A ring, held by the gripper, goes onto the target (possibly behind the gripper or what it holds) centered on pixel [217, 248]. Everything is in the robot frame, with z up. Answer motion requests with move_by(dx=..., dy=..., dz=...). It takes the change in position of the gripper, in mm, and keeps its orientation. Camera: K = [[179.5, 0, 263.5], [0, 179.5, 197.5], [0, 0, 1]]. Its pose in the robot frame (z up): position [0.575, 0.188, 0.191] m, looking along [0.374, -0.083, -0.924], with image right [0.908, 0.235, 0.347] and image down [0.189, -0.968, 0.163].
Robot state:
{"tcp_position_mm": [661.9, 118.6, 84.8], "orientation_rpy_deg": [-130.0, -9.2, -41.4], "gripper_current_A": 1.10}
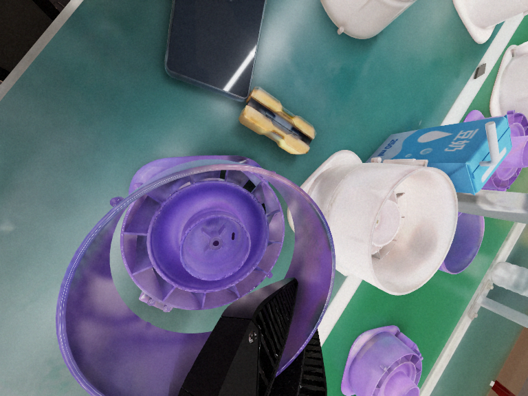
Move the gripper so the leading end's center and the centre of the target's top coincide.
move_by(dx=-0.6, dy=0.6, dz=-3.3)
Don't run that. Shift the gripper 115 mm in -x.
move_by(dx=-115.0, dy=0.0, dz=0.0)
